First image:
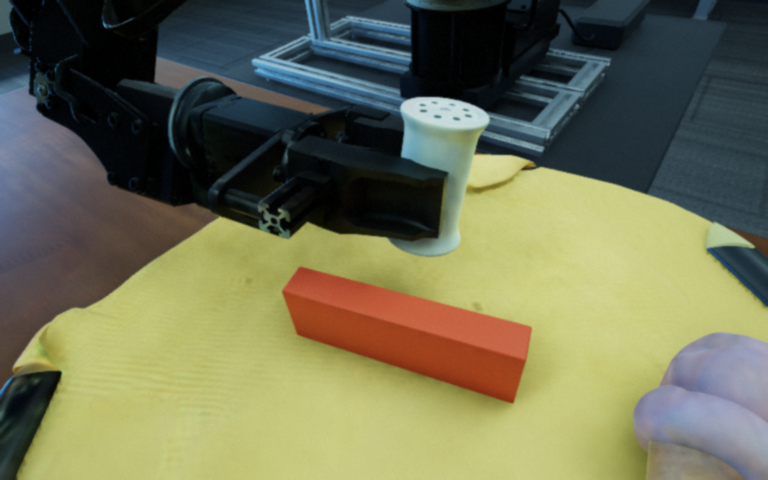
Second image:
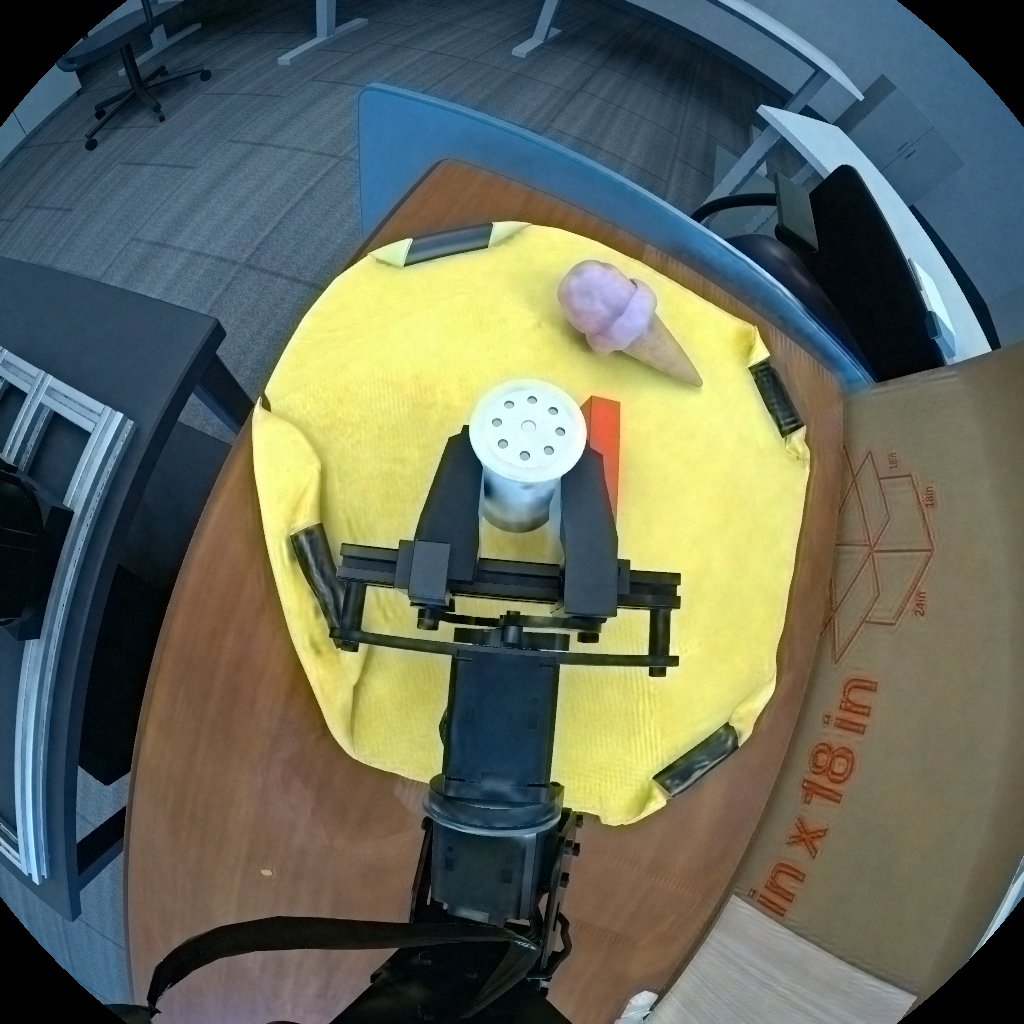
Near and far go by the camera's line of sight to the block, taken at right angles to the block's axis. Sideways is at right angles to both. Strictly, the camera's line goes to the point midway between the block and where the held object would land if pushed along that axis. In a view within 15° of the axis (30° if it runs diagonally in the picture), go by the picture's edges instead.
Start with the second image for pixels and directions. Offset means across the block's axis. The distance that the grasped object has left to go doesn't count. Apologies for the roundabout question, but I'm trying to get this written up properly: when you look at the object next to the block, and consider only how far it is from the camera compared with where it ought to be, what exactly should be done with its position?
Move it farther from the camera

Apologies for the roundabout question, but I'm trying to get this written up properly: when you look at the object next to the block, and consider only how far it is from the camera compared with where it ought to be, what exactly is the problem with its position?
It's too close to the camera

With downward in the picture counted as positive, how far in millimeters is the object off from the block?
-18.5 mm

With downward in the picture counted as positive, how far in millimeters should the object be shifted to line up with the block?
+18.5 mm

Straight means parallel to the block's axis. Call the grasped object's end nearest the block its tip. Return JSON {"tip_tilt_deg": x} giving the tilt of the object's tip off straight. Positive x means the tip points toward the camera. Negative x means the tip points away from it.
{"tip_tilt_deg": -5.2}

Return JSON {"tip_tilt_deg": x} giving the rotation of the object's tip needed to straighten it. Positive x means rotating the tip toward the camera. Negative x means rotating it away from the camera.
{"tip_tilt_deg": 5.2}

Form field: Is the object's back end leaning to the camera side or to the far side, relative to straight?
The back end leans 5.2° to the camera side.

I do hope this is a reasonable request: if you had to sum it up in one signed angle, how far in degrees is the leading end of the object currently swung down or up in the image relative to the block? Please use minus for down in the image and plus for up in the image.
-11.4°

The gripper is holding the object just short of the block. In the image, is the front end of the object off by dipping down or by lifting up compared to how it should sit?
down

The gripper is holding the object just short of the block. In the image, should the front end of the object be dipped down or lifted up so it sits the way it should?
up
